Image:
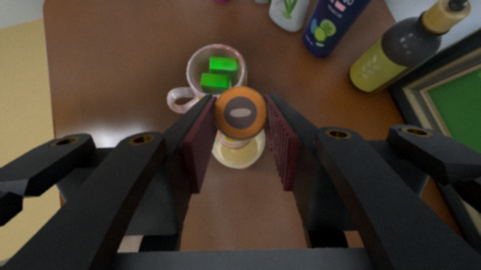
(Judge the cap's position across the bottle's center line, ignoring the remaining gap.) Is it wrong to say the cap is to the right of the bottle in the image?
No

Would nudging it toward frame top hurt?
No

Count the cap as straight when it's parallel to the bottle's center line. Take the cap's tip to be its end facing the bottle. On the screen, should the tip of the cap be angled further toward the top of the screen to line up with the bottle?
No

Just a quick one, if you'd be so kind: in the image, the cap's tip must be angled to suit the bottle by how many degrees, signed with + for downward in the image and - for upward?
+7.5°

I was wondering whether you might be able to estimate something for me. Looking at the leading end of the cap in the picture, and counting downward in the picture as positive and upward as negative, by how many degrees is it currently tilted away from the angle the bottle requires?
-7.5°
